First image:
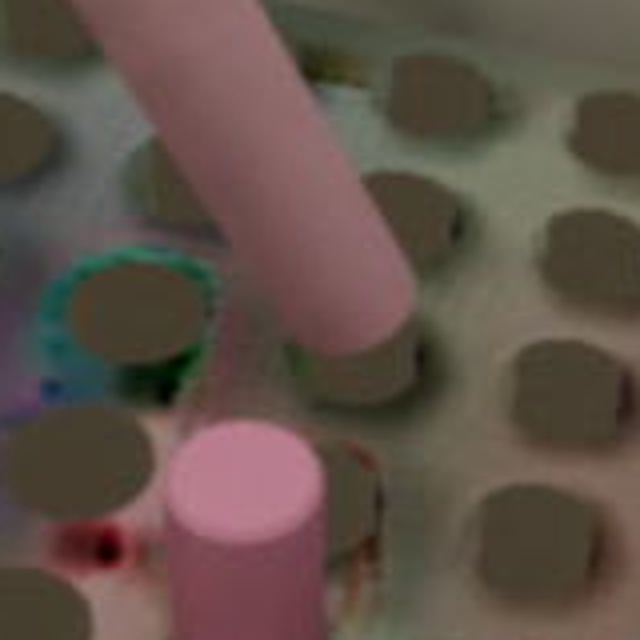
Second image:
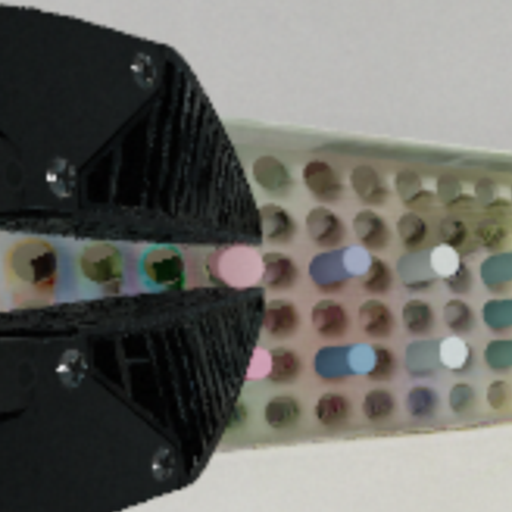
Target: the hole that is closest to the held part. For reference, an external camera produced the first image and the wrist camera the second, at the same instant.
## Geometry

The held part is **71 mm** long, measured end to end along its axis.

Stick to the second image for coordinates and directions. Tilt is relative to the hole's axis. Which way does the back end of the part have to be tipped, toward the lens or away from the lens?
Away from the lens
